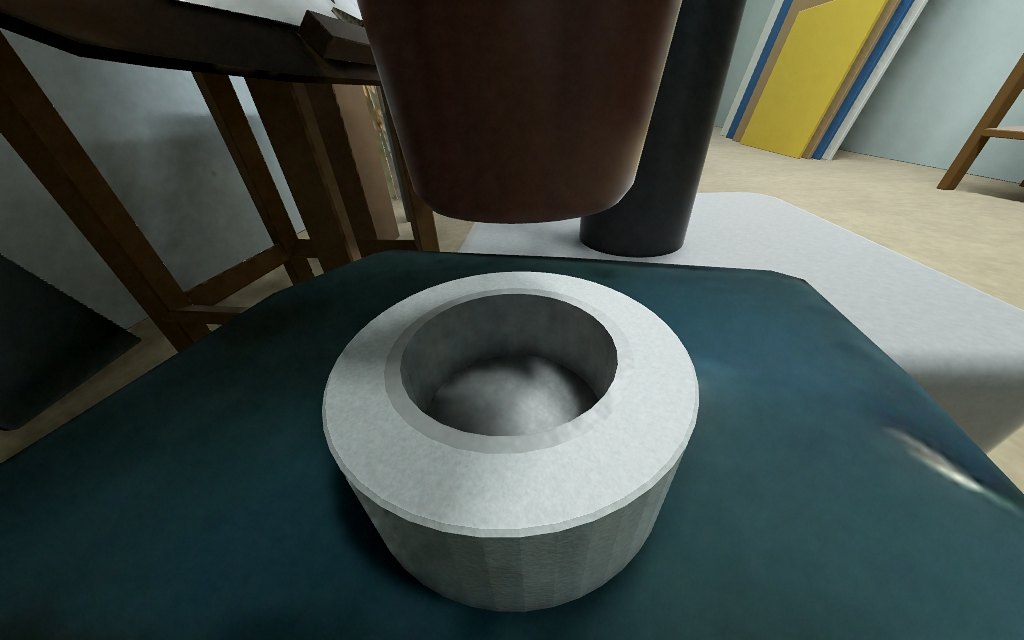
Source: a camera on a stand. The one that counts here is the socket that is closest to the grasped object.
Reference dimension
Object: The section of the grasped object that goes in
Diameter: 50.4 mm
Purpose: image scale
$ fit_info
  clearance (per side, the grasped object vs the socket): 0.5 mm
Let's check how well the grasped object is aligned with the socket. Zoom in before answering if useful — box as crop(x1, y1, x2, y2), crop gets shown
crop(280, 0, 870, 590)
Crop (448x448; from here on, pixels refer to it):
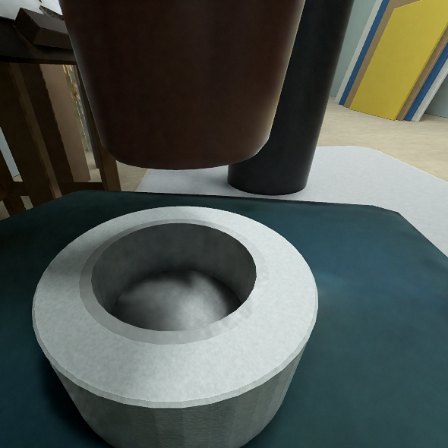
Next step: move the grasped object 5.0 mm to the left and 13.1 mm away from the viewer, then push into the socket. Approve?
No. That move goes the wrong way. Shift the grasped object 5.0 mm to the left and 13.1 mm toward the viewer. Then guide it straight in.
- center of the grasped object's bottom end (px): (184, 147)
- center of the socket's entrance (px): (173, 262)
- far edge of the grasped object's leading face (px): (181, 132)
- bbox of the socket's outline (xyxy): [92, 222, 255, 331]
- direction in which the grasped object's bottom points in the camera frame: [0.04, 0.83, 0.56]
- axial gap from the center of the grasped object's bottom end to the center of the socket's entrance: 32.5 mm
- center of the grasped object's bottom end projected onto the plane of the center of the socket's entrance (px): (186, 239)
